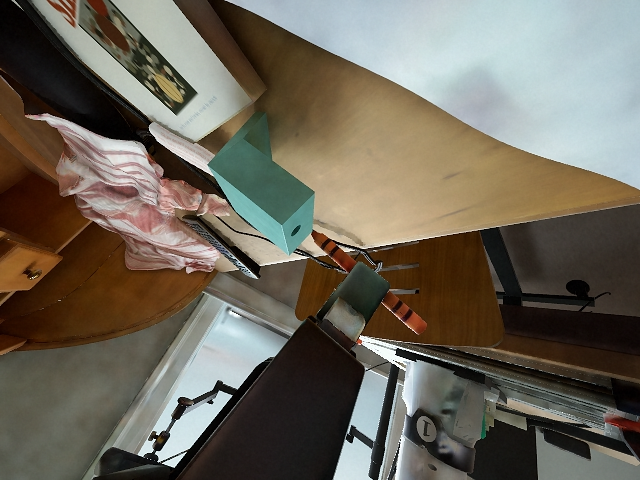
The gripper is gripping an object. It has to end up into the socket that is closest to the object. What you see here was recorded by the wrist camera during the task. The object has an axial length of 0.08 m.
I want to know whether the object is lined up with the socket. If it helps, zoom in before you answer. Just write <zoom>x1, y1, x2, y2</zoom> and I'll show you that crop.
<zoom>270, 190, 370, 290</zoom>
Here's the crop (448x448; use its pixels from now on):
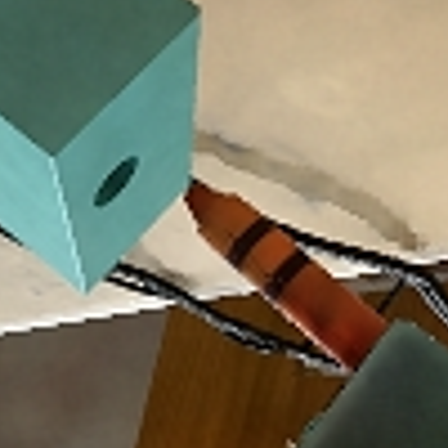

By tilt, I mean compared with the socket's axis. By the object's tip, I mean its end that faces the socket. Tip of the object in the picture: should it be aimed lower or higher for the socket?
lower

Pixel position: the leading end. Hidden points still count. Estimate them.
[189, 190]

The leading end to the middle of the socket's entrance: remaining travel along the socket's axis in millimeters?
8.9 mm

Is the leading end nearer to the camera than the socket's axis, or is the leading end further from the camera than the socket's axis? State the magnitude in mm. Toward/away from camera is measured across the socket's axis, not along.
0.1 mm further

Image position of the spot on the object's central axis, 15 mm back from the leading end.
[271, 262]

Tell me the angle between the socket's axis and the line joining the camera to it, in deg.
72

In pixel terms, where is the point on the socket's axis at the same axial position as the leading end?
[165, 221]

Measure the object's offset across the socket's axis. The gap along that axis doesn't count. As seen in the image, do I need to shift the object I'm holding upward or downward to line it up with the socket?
downward

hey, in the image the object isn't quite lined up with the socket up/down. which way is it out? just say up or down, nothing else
up

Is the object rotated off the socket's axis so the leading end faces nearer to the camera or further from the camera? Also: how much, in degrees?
2 degrees further

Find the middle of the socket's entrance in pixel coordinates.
[116, 182]

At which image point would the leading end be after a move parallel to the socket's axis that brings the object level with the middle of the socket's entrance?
[140, 151]
